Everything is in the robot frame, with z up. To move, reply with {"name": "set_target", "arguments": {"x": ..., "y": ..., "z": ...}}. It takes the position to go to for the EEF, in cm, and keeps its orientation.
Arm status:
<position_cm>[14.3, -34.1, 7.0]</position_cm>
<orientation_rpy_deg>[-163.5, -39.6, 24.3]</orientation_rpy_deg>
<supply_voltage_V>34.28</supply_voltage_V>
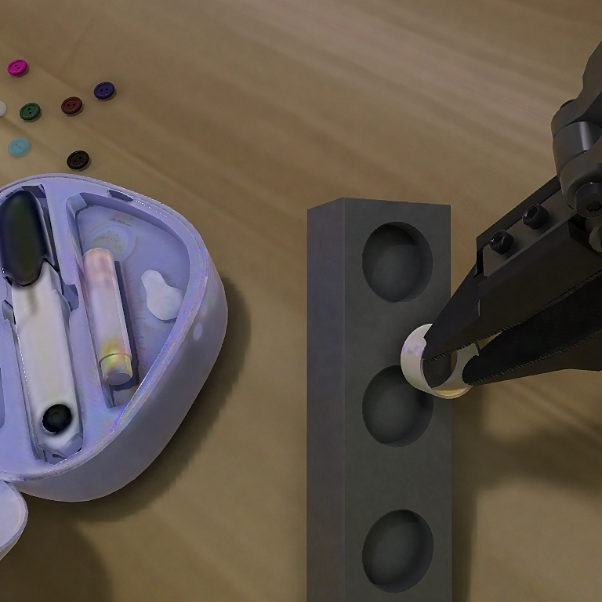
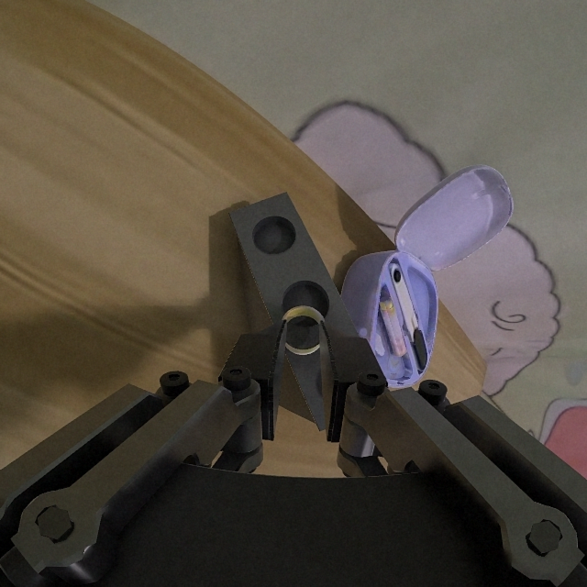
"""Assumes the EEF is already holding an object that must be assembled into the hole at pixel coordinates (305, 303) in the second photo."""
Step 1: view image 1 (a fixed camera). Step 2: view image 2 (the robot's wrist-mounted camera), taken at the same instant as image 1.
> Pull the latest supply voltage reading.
34.28 V

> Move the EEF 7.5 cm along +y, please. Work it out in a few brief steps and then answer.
Now at [14.3, -34.1, 7.0]
Move by [0.0, 7.5, 0.0]
x: 14.3 + 0.0 = 14.3
y: -34.1 + 7.5 = -26.6
z: 7.0 + 0.0 = 7.0
Final answer: {"name": "set_target", "arguments": {"x": 14.3, "y": -26.6, "z": 7.0}}
